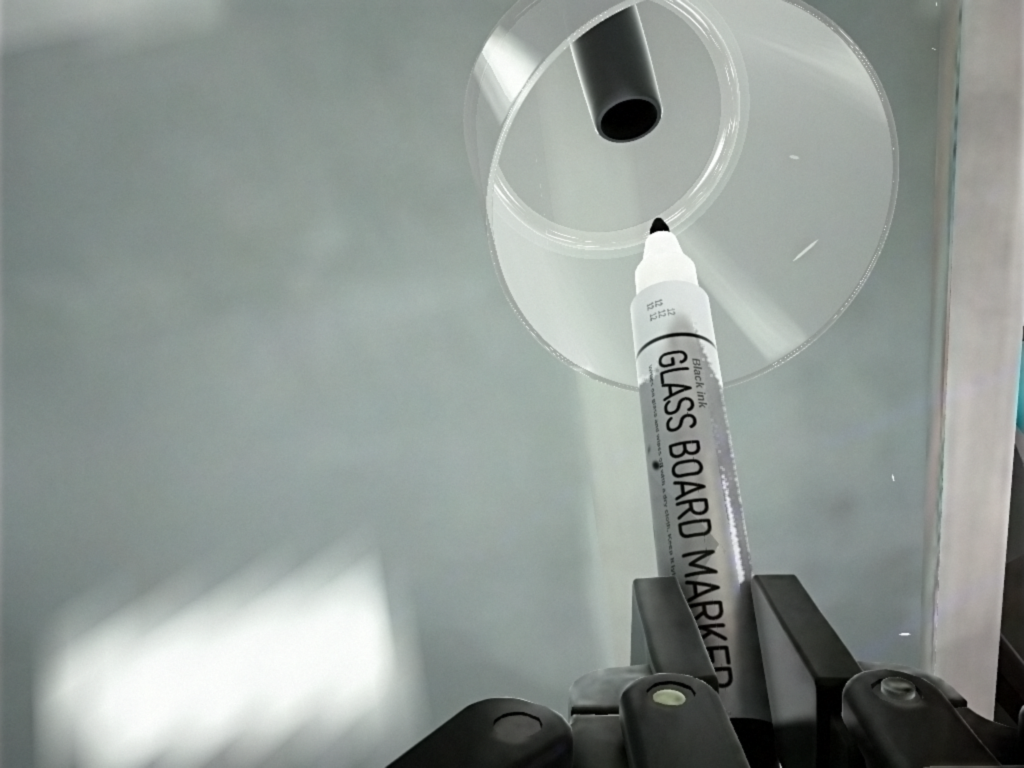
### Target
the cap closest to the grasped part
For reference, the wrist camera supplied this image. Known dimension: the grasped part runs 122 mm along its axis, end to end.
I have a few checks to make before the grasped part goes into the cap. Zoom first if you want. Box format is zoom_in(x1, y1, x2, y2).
zoom_in(500, 80, 840, 420)
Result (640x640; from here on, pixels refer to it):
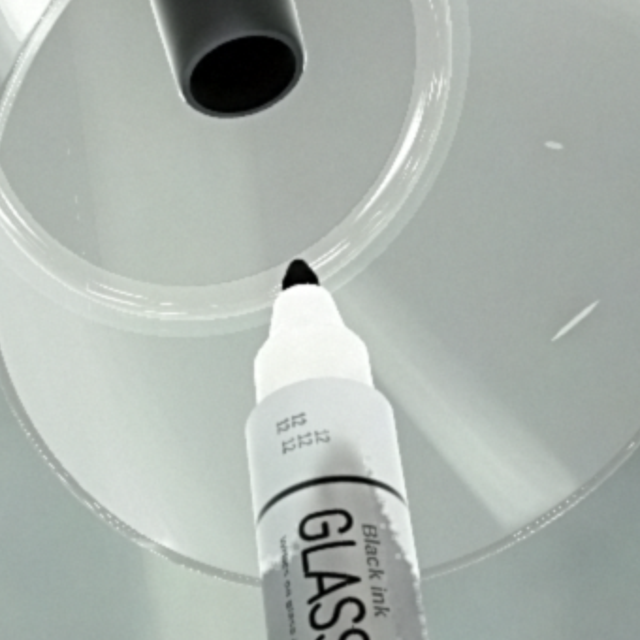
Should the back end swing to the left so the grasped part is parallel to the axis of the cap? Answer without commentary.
No
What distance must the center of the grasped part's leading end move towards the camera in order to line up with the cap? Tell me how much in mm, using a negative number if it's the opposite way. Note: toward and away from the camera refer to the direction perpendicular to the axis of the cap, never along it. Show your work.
Leading end at [297, 262], cap at [242, 75]
Gap along the axis ≈ 31.5 mm
Pushed straight in, it lands at [240, 57]
Its miss has a component of 18.0 px nearer to the camera
Scale that way ≈ 5.47 px/mm
Offset = 18.0 / 5.47 = 3.3 mm
Final answer: -3.3
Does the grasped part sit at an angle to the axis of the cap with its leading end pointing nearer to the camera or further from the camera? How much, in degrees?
9 degrees further
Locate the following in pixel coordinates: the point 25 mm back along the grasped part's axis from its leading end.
[319, 431]
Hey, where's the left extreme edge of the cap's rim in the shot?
[190, 92]
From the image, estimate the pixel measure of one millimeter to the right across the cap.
8.2
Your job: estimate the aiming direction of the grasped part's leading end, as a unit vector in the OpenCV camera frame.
[-0.01, -0.81, 0.58]
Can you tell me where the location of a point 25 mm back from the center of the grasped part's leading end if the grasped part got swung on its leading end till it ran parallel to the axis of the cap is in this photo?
[348, 446]
